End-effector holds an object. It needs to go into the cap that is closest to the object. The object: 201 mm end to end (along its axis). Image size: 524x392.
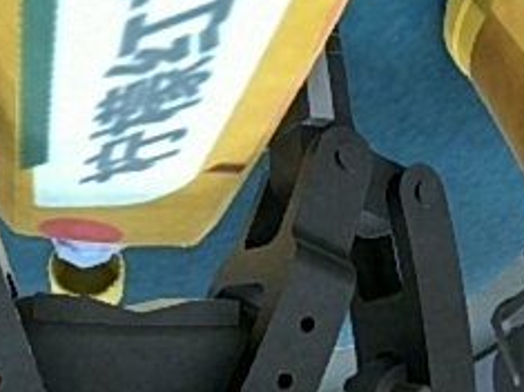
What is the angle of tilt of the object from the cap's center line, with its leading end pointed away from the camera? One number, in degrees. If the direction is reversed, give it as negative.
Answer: 3

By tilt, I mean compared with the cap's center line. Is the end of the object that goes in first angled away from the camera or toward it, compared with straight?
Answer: away

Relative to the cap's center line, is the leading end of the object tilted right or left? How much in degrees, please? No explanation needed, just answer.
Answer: Left, 8°

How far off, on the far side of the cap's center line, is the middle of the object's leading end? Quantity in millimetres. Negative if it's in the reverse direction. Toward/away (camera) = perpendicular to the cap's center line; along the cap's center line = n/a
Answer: 0.6

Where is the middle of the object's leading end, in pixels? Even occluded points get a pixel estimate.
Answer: (84, 237)

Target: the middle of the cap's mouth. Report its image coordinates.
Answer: (85, 265)

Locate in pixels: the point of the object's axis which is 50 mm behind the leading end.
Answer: (105, 153)

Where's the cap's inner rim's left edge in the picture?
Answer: (52, 267)

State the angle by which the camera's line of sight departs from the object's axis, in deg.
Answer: 28°

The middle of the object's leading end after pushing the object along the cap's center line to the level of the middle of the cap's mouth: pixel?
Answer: (86, 264)
